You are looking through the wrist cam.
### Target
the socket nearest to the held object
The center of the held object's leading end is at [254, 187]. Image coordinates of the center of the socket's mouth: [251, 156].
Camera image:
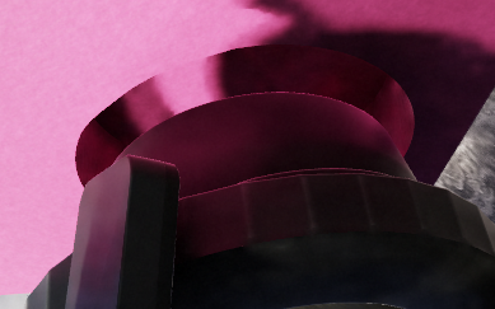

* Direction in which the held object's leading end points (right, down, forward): [-0.20, -0.71, 0.67]
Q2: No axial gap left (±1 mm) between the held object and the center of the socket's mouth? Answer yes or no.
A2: No
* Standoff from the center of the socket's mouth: 0.006 m
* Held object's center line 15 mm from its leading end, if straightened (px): [262, 249]
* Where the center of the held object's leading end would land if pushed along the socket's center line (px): [251, 163]
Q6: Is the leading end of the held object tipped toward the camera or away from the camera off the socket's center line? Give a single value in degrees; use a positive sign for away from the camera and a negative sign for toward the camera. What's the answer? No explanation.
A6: 3
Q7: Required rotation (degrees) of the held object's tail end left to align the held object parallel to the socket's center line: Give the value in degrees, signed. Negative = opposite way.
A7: 1
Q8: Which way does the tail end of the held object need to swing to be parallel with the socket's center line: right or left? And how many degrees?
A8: 1 degree left
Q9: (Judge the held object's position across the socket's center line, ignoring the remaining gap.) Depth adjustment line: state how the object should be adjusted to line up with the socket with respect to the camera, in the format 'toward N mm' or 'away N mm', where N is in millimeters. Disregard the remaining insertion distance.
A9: toward 3 mm
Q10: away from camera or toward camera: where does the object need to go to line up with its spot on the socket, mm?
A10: toward camera, 3 mm
